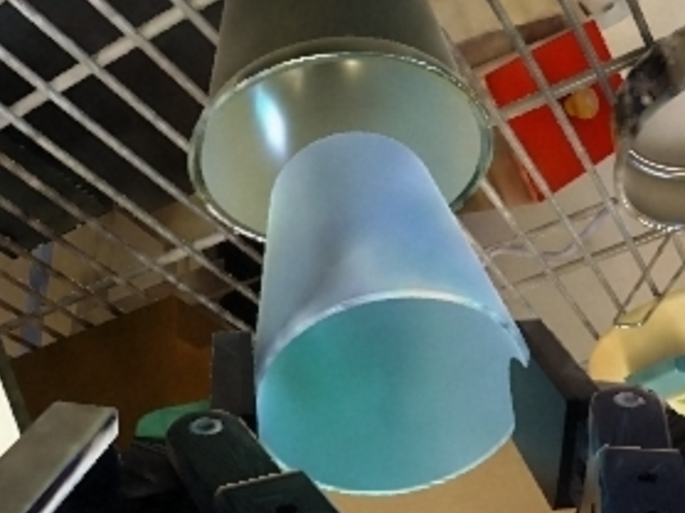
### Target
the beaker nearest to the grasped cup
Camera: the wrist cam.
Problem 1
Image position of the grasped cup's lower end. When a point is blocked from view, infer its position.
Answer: [352, 202]
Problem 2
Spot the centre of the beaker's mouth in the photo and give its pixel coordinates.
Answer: [342, 166]
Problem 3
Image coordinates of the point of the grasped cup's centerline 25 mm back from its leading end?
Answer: [365, 263]
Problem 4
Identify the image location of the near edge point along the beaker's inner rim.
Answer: [329, 58]
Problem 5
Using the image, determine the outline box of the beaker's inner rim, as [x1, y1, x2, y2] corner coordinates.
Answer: [194, 57, 486, 250]
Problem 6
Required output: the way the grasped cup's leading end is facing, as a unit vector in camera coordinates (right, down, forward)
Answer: [-0.04, -0.54, 0.84]
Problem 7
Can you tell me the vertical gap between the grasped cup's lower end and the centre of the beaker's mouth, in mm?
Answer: 7.6
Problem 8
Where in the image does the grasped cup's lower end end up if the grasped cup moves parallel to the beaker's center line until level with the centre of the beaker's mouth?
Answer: [349, 177]
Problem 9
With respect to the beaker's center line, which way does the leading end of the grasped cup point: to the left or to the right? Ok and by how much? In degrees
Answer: 3 degrees left
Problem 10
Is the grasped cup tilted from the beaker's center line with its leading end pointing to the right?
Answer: no
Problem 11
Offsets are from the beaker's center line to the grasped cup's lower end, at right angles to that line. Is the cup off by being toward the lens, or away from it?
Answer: Away from the lens, 4.6 mm.
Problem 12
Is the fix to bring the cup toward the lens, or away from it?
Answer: Toward the lens, 4.6 mm.
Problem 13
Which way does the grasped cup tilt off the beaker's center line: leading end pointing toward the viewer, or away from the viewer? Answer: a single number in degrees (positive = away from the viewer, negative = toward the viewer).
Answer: 20
